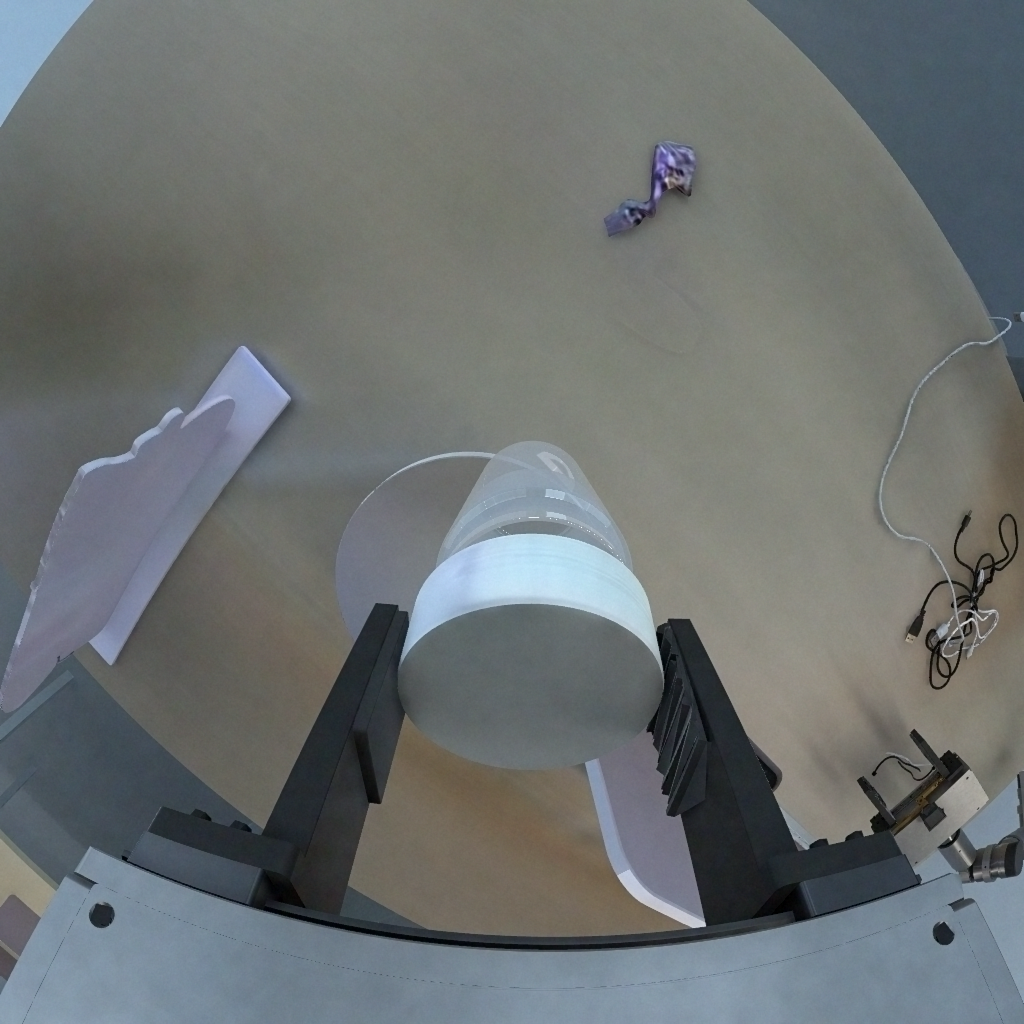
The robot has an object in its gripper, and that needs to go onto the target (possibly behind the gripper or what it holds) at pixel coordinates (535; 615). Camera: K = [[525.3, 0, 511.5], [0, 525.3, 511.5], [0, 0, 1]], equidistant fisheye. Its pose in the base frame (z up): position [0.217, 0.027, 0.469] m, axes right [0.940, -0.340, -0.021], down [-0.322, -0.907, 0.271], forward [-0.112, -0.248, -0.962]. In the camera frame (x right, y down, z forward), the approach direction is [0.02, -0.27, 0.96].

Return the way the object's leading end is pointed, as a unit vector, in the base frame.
[0.10, 0.24, -0.96]
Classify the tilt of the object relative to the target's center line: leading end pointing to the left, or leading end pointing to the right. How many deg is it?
Right, 1.6°
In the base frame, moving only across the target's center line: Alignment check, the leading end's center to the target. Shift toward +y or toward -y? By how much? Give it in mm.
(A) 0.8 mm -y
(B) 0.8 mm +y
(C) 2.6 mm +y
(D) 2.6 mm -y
A
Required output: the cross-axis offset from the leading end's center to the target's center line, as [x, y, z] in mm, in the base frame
[0.9, -0.8, 0.0]
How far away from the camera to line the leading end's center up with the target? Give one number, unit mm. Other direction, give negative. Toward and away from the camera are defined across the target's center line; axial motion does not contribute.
+0.5
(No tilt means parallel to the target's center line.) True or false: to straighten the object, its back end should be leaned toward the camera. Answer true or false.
true
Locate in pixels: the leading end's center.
(532, 632)
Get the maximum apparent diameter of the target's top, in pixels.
204 px
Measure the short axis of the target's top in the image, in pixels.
181 px
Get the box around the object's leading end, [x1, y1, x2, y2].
[413, 533, 650, 704]
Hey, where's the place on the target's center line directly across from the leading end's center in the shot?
(535, 633)
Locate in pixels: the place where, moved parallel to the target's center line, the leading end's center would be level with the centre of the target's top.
(531, 614)
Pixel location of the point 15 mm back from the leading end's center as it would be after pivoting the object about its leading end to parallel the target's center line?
(532, 659)
